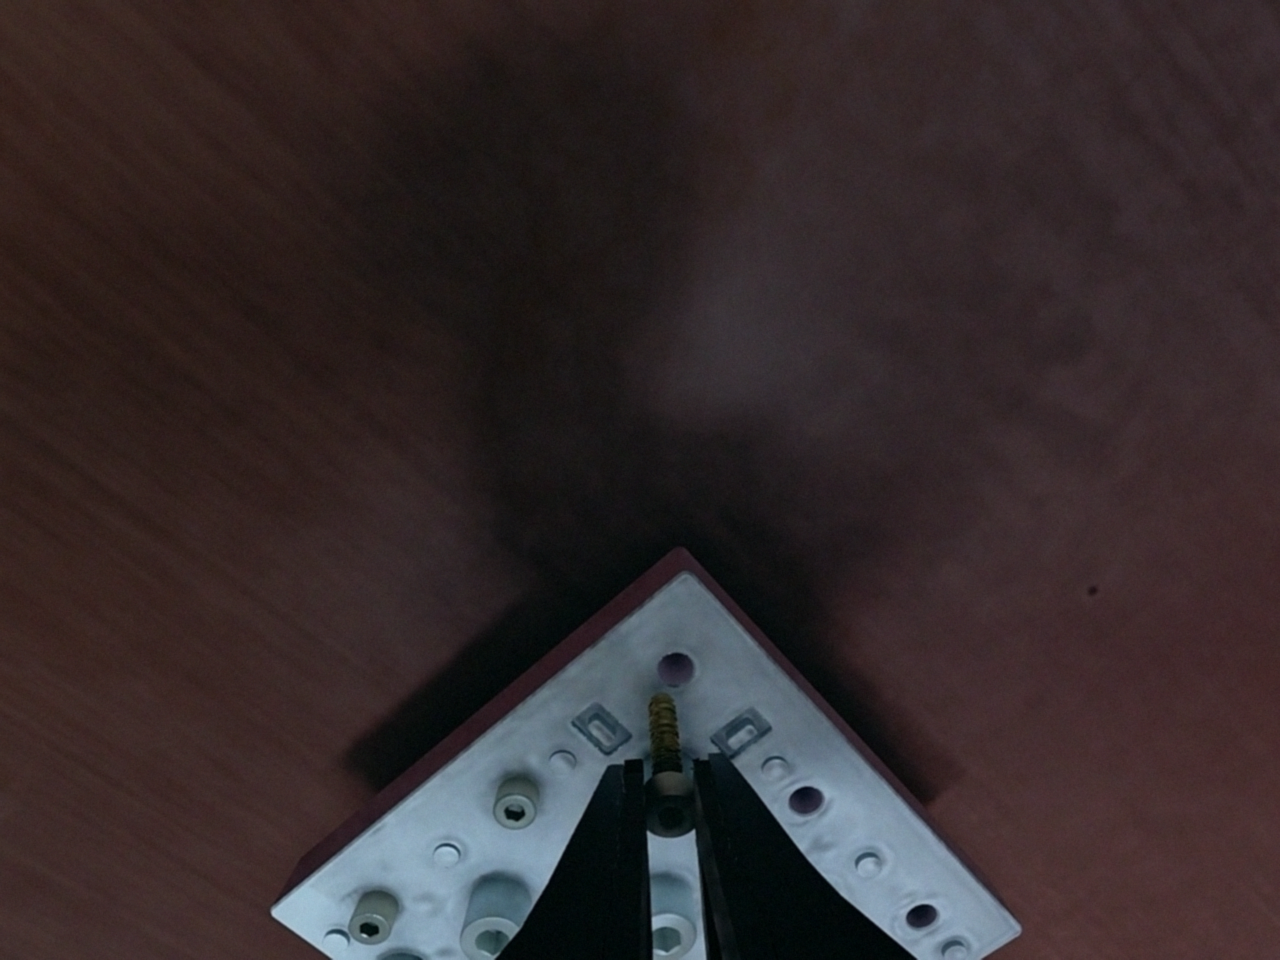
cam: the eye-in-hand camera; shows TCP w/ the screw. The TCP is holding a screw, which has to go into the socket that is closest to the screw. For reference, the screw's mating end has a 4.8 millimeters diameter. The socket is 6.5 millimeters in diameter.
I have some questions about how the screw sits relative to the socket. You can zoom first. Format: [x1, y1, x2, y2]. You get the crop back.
[510, 560, 800, 850]
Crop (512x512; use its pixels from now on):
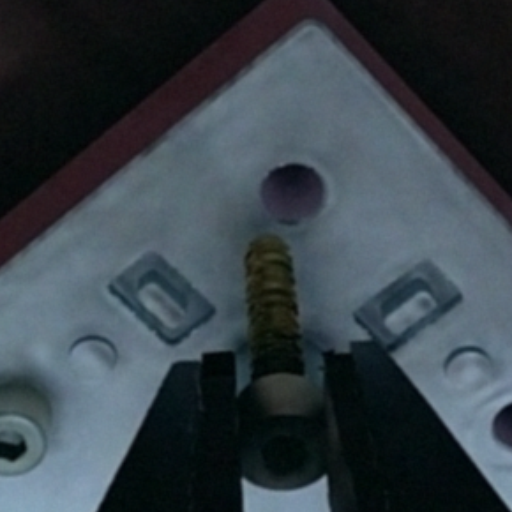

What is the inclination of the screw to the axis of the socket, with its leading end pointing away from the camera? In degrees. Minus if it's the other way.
-4

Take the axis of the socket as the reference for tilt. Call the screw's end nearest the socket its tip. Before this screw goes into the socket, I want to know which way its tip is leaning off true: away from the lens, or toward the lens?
Toward the lens

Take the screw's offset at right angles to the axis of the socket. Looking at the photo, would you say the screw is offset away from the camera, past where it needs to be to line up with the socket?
Yes

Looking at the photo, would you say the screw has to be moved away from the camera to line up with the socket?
No

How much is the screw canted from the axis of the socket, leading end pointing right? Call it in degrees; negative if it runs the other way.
1
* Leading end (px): (266, 247)
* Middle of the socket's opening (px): (292, 194)
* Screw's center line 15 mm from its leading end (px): (276, 362)
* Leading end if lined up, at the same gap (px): (294, 204)
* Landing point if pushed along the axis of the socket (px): (265, 236)
